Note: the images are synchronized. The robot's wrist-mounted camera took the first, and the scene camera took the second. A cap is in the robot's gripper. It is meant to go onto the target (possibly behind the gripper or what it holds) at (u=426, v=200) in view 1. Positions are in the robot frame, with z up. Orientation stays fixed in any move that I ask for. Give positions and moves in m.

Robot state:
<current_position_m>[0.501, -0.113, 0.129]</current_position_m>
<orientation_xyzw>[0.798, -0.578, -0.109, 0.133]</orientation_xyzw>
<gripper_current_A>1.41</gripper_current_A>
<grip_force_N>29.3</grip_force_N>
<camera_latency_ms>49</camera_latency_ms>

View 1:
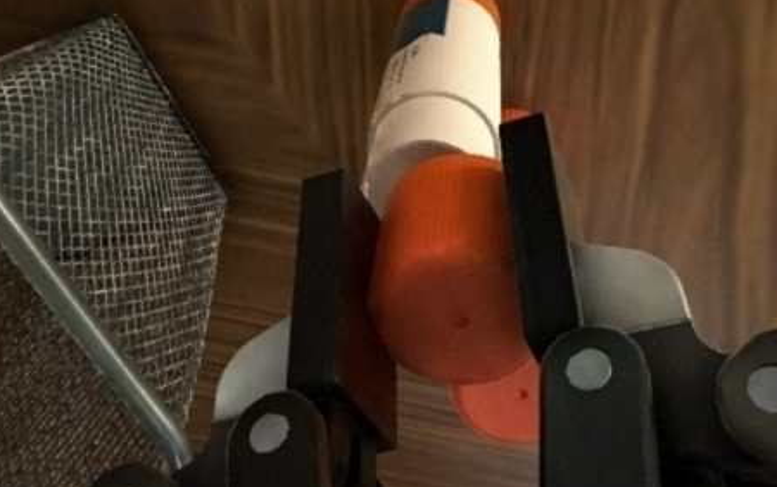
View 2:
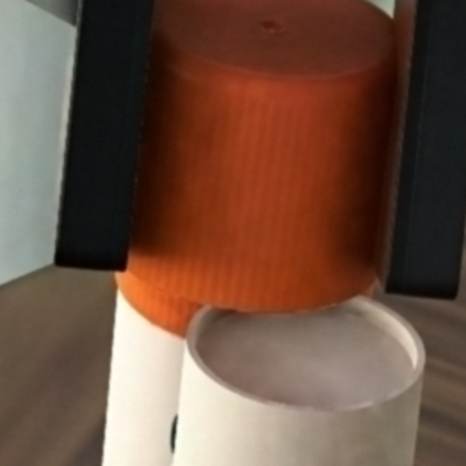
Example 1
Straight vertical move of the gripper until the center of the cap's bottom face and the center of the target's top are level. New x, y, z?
[0.501, -0.113, 0.119]
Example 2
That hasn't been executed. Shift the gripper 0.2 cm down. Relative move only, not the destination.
[0.000, 0.000, -0.002]
